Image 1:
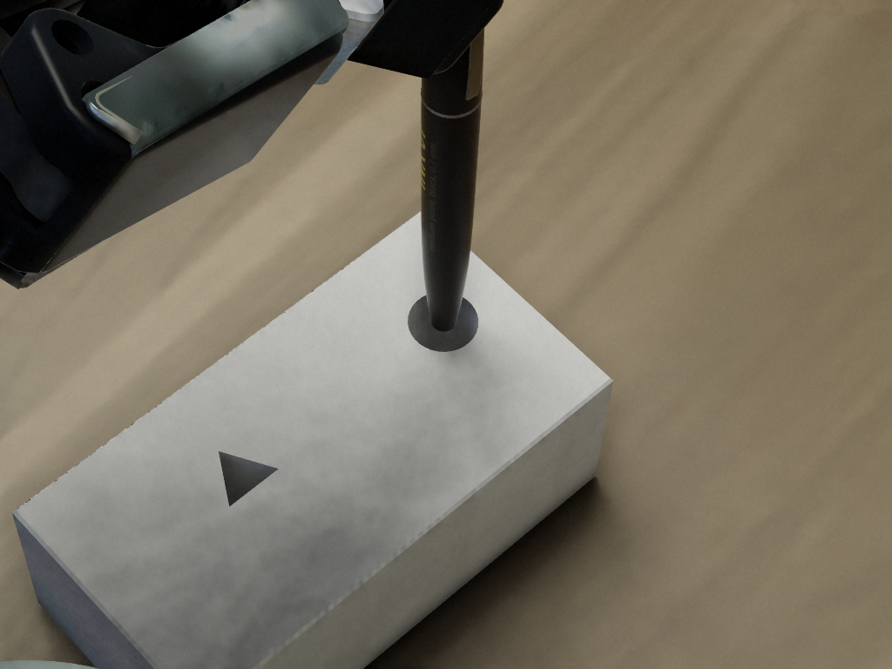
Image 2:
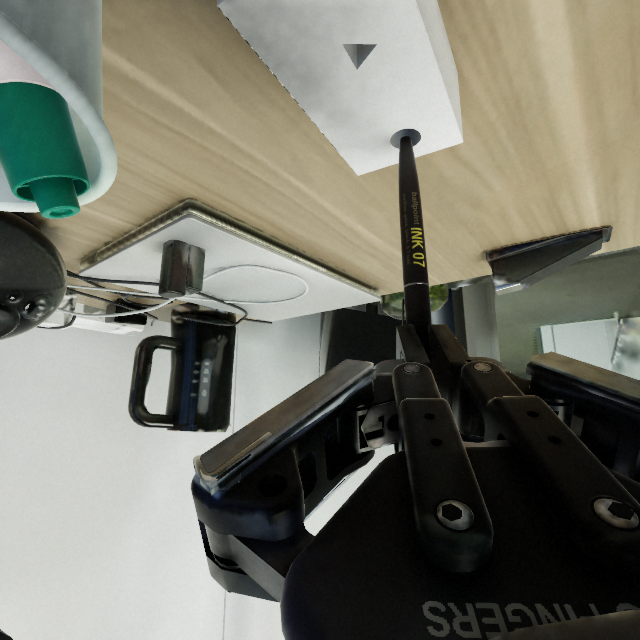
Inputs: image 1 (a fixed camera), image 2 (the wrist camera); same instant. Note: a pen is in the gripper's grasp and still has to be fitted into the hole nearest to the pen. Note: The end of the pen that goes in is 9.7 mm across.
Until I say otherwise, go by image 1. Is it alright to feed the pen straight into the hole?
Yes. It's lined up and straight, so guide it straight in.
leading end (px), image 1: (443, 320)
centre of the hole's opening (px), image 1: (443, 321)
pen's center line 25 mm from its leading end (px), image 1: (446, 250)
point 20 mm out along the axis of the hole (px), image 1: (446, 267)
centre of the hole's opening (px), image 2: (405, 139)
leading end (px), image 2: (405, 139)
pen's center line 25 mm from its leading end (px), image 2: (408, 186)
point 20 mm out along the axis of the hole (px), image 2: (407, 176)
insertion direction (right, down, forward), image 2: [0.01, -0.97, 0.23]
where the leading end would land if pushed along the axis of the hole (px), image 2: (405, 139)
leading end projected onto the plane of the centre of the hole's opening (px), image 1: (443, 321)
